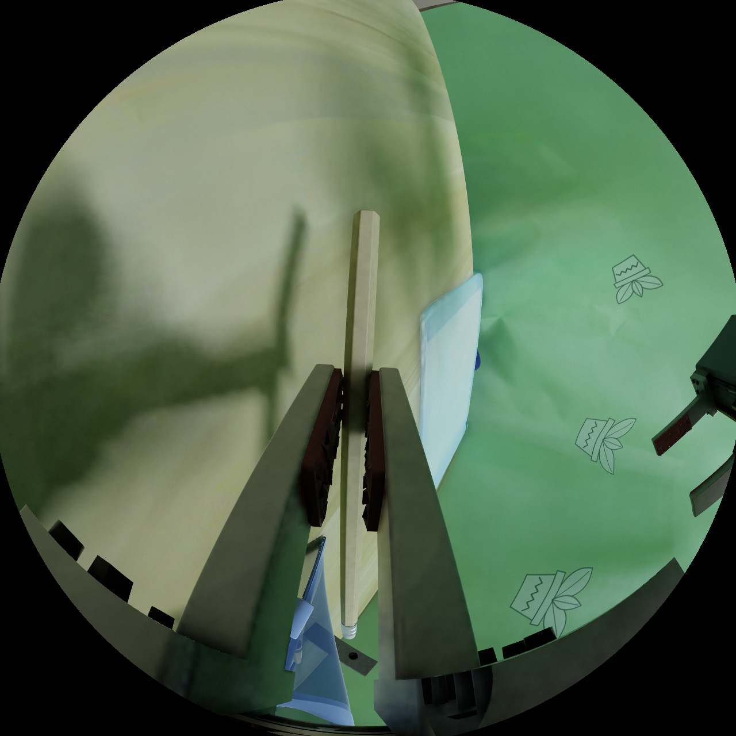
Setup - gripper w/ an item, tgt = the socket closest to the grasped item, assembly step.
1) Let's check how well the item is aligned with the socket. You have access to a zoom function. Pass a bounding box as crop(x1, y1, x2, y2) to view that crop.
crop(300, 590, 400, 690)
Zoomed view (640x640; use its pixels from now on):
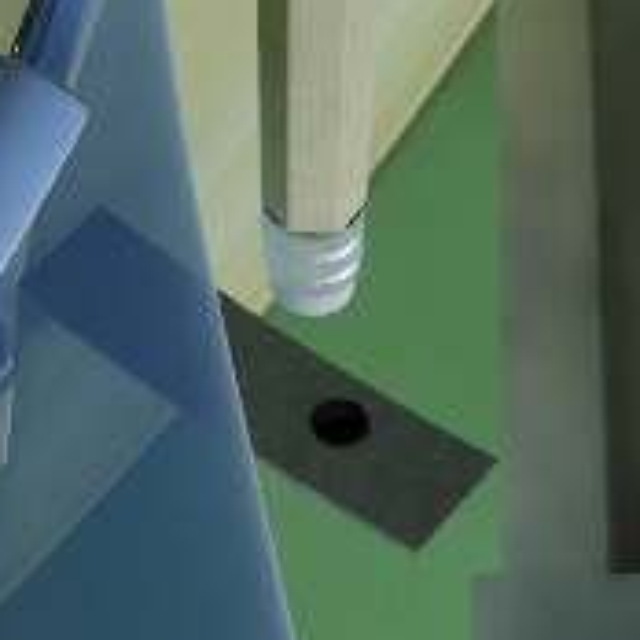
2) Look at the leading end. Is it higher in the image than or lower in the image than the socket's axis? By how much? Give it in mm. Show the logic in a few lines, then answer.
Leading end at (311, 287), socket at (339, 422)
Gap along the axis ≈ 139.0 mm
Pushed straight in, it lands at (336, 425)
Its miss has a component of 3.5 px toward the bottom of the picture
Scale that way ≈ 5.46 px/mm
Offset = 3.5 / 5.46 = 0.6 mm
So: 0.6 mm lower
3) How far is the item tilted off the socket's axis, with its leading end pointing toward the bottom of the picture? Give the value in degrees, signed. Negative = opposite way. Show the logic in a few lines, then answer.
Leading end at (311, 287)
30 mm back along its center line: (314, 129)
If it were straight, that would be at (300, 220)
The difference has a component of 95.2 px toward the top of the picture
At about 11.71 px/mm, that's 95.2 / 11.71 = 8.1 mm
Its rear end leans asin(8.1 / 30) = 16° that way, so its leading end points toward the bottom of the picture
So: 16
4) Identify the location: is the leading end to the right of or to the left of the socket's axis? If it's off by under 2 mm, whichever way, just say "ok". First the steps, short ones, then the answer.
Leading end at (311, 287), socket at (339, 422)
Gap along the axis ≈ 139.0 mm
Pushed straight in, it lands at (336, 425)
Its miss has a component of 2.4 px left
Scale that way ≈ 6.79 px/mm
Offset = 2.4 / 6.79 = 0.4 mm
So: ok
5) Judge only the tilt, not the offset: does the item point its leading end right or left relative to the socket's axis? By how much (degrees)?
1 deg left
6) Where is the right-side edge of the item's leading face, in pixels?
(353, 289)
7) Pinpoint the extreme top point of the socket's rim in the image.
(339, 398)
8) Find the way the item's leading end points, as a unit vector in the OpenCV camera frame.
[-0.05, 0.99, 0.09]
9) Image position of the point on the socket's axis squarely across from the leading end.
(316, 280)
